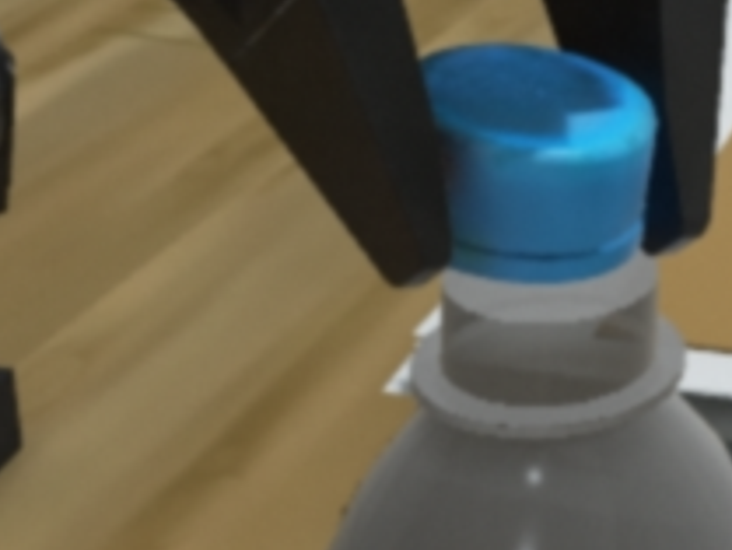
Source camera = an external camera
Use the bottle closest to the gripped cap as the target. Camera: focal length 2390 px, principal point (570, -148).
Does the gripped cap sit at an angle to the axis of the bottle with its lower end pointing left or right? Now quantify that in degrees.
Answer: 10° left
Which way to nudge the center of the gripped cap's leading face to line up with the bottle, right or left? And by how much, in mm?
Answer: 4.5 mm right
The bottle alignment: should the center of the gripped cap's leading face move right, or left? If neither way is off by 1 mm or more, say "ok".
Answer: right
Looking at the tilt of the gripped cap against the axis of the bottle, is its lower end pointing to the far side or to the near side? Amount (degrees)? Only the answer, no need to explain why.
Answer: 3° to the far side
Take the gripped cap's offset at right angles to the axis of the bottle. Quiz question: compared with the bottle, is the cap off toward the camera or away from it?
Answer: Away from it
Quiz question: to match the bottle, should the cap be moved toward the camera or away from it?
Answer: Toward it
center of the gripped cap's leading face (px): (509, 216)
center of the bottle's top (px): (550, 272)
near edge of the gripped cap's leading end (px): (510, 282)
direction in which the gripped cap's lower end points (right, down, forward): [-0.14, 0.94, 0.32]
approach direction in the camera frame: [0.04, 0.96, 0.28]
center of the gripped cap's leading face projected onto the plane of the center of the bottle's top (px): (512, 268)
